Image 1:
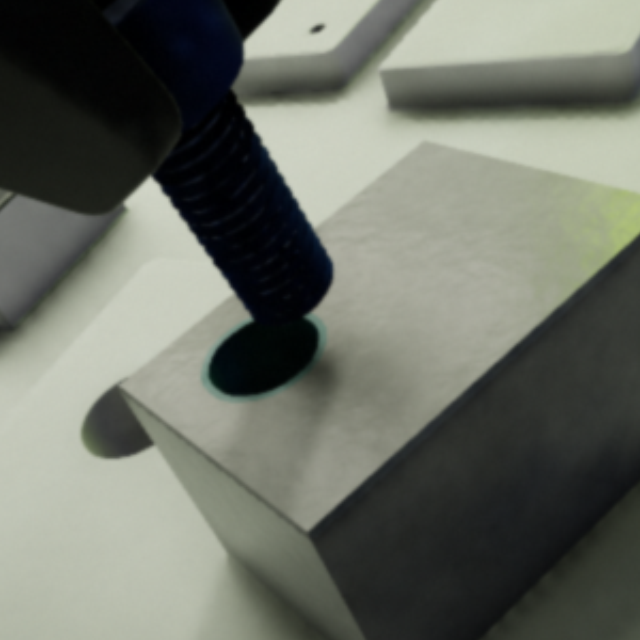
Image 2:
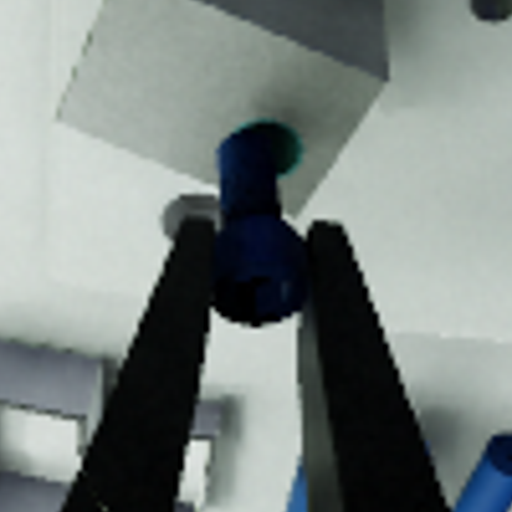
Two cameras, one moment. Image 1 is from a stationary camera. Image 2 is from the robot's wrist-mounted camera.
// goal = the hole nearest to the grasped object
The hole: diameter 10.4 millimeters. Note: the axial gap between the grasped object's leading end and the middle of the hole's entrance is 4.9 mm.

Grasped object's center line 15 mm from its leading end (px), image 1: (204, 153)
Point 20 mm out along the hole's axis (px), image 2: (255, 240)
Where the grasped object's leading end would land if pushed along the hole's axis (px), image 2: (247, 129)
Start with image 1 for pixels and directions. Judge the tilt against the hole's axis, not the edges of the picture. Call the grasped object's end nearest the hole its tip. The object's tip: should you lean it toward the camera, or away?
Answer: toward
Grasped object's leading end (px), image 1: (292, 291)
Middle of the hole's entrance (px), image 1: (262, 353)
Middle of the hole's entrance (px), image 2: (265, 150)
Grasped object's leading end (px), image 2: (244, 149)
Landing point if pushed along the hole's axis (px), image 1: (311, 334)
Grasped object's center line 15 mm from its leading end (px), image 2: (252, 221)
